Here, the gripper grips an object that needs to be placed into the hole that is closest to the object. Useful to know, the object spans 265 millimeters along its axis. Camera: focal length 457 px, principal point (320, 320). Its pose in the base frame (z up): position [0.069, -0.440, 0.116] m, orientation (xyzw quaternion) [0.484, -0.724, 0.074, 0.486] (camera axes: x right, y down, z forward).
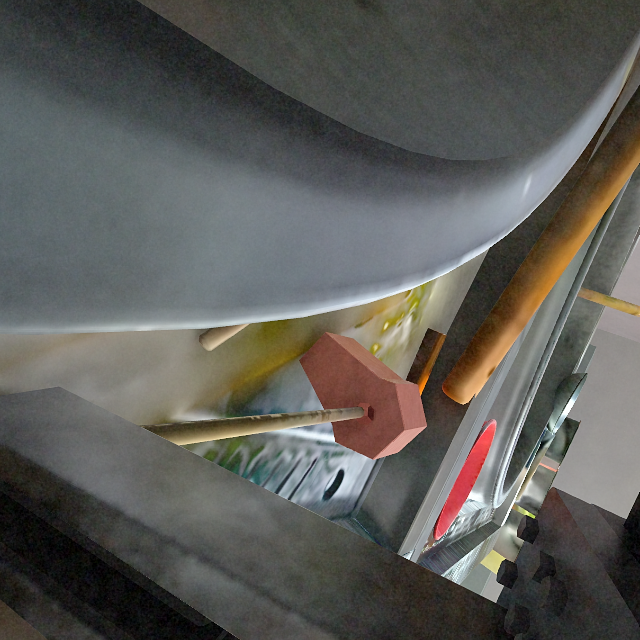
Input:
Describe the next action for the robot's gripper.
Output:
It's lined up and straight, so guide it straight in.

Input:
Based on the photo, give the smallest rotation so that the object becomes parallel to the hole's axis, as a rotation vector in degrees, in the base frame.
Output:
[0, 0, -1]

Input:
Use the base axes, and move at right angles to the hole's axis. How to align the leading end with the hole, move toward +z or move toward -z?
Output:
+z

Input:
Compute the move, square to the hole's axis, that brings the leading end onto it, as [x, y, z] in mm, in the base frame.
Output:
[0.0, 0.0, 1.6]

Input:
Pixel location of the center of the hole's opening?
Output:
(364, 413)

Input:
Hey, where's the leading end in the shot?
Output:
(360, 411)

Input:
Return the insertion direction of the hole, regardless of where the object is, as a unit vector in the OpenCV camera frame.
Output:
[0.50, 0.14, 0.85]

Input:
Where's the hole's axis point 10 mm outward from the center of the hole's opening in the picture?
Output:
(354, 414)

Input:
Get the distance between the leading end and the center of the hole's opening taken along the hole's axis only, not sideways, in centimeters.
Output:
0.1 cm

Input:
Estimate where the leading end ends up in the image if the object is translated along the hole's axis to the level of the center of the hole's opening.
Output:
(361, 411)
